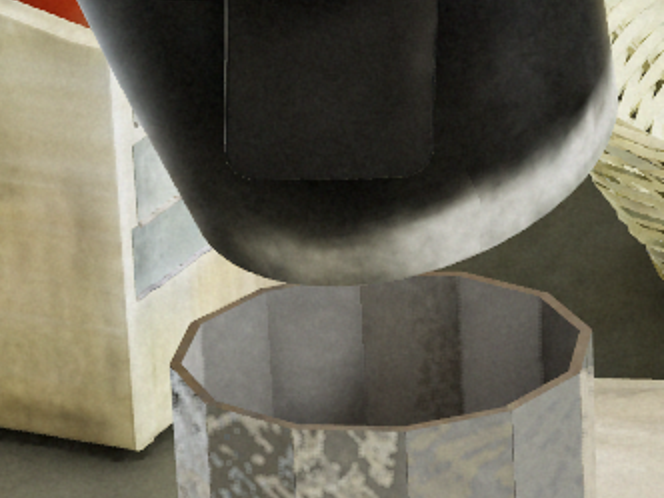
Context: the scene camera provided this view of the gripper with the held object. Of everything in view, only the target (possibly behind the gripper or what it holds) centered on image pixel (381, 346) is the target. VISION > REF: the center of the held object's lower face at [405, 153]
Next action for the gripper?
Tilt the held object's back end 13° to the right and 13° further from the camera, pivoting on its bottom. Move the held object 3.7 mm to the left and 3.6 mm further from the camera. Then slide it straight on.

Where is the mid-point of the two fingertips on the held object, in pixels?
[311, 42]

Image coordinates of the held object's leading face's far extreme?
[388, 39]

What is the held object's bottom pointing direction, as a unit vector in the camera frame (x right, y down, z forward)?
[0.32, 0.78, 0.55]

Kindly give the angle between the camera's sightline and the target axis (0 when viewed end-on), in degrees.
67°

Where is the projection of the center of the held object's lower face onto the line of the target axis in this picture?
[371, 144]

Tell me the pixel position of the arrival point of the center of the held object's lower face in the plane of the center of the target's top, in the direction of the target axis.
[413, 357]

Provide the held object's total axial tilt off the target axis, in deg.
19°
